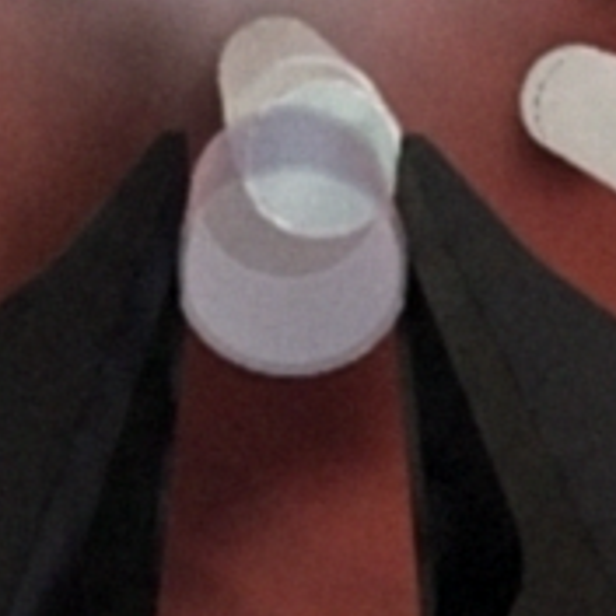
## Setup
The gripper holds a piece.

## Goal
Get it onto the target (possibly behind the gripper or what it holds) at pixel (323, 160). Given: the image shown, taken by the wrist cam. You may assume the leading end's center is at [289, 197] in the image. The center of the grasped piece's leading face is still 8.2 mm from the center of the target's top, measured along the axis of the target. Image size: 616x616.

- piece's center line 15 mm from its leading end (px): [291, 242]
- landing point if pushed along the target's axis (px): [284, 181]
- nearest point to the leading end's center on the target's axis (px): [331, 174]
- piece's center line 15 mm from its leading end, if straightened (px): [301, 230]

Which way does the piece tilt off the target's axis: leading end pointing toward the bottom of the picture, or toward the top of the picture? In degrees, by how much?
5.6 degrees up

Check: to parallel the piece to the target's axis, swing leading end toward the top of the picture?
no

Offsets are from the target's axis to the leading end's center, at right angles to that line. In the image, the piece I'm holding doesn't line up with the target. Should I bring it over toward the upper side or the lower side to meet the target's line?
upper

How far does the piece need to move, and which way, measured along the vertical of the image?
3 mm toward the top
